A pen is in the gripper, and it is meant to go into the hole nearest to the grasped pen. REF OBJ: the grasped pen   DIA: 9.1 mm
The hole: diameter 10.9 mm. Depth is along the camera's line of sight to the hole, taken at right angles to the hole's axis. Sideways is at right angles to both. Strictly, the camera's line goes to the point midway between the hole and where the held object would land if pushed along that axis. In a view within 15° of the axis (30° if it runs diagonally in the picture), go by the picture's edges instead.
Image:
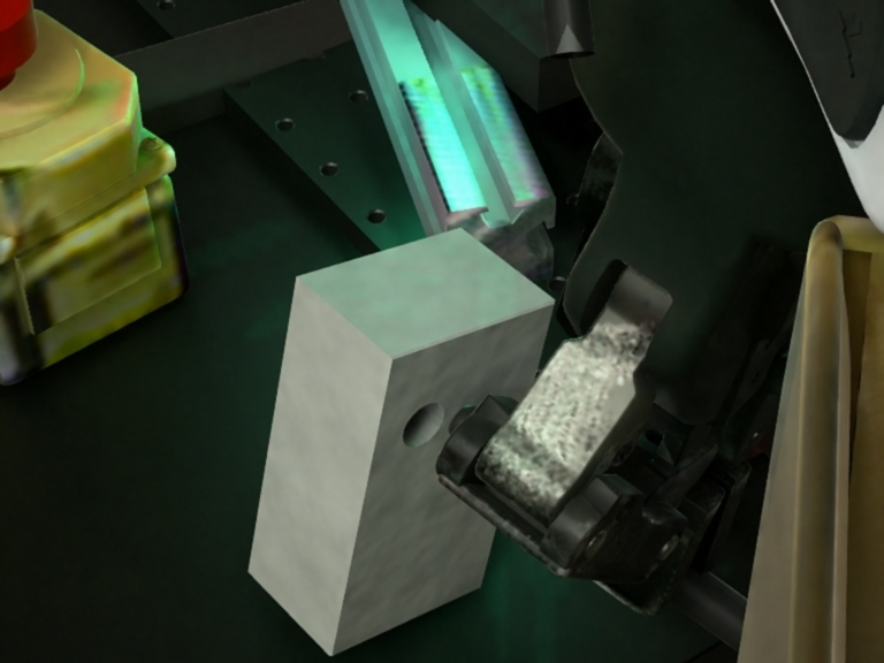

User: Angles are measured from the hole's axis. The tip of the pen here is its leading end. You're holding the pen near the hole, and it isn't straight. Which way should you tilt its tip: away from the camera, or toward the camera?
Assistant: away
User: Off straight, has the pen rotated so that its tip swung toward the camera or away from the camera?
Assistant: Toward the camera
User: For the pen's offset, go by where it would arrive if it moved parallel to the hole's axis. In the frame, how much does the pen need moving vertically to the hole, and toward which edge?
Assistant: 5.6 mm, toward the bottom edge
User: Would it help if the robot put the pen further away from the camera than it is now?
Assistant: No
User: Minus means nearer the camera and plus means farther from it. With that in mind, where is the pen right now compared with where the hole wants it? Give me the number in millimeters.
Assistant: +0.9 mm
